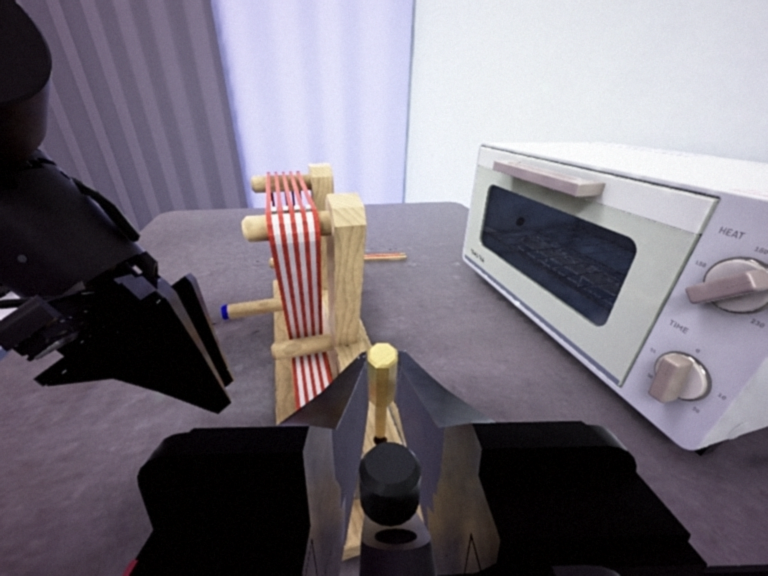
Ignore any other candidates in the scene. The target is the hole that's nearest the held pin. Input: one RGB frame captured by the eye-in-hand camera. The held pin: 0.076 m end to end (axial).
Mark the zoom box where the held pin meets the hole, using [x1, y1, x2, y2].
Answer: [340, 370, 440, 470]
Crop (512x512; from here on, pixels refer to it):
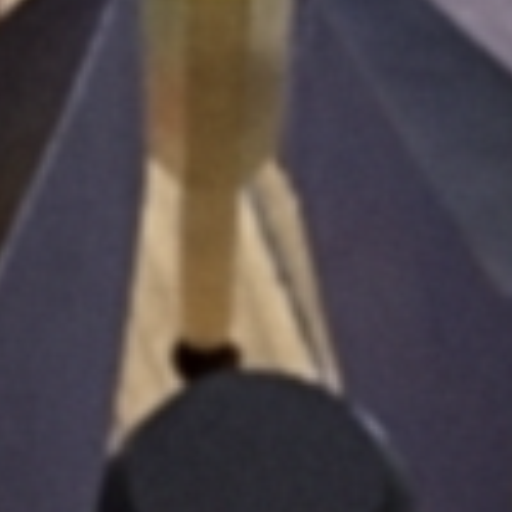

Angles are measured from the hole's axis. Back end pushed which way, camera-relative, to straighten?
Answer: Away from the camera.

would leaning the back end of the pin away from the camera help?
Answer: yes

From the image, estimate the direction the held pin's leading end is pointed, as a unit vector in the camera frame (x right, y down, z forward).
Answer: [-0.02, 0.72, 0.70]

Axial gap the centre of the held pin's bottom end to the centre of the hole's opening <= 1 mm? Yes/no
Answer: No

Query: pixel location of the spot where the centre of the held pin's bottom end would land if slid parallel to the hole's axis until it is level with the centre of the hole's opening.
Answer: (204, 357)

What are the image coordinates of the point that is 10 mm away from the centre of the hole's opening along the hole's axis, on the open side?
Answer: (207, 296)

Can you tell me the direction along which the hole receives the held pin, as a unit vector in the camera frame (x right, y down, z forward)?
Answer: [-0.02, 0.87, 0.49]

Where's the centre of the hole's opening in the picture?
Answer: (206, 357)

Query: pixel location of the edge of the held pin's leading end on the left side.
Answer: (177, 324)

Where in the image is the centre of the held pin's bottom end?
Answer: (205, 325)

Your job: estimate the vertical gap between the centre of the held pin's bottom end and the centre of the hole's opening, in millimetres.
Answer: 5.3 mm
